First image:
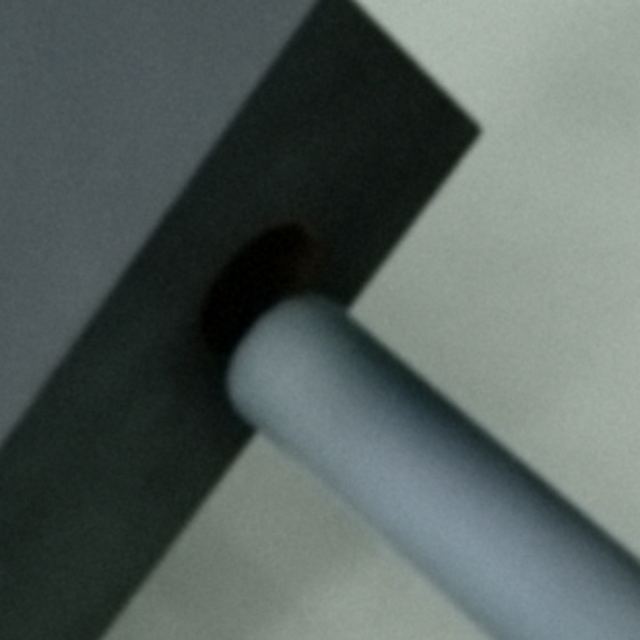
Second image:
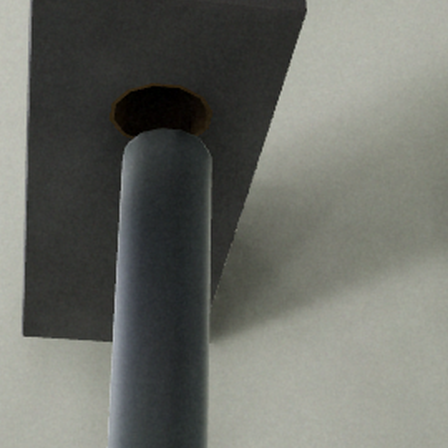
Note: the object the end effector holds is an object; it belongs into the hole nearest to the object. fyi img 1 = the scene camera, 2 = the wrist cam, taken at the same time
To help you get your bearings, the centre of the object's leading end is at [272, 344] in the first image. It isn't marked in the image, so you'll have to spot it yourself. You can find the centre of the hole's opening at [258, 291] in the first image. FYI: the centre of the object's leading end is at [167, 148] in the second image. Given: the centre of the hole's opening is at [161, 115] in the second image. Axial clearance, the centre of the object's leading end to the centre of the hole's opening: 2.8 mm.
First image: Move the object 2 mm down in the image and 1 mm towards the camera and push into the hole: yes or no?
No. That move goes the wrong way. Move the object 2 mm up in the image and 1 mm towards the camera. Then push it straight in.
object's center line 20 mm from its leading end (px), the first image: [479, 525]
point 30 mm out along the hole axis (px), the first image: [585, 563]
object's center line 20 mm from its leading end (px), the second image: [161, 308]
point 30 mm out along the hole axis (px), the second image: [155, 361]
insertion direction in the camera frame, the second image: [0.01, -0.88, 0.47]
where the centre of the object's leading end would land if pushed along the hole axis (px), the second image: [167, 128]
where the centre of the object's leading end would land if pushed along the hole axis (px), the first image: [245, 321]
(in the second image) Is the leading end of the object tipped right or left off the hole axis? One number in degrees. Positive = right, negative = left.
1
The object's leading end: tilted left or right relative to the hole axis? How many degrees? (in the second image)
1 degree right
